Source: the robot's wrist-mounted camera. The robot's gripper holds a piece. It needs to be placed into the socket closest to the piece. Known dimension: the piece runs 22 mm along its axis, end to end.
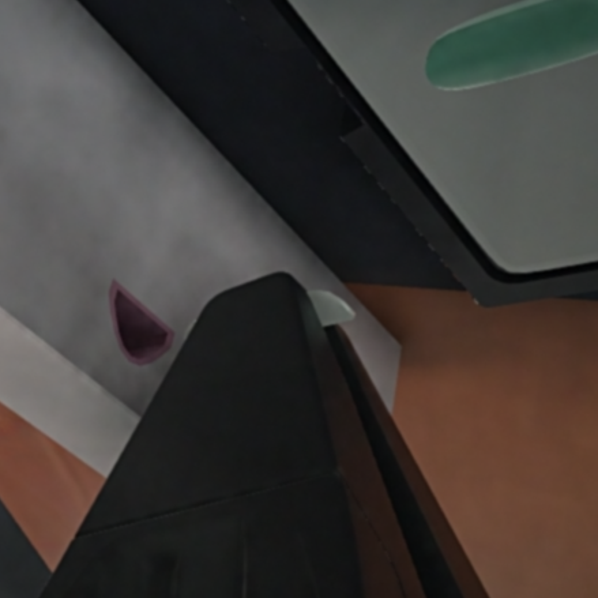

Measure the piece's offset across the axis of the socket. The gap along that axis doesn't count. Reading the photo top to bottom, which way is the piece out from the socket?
Toward the bottom
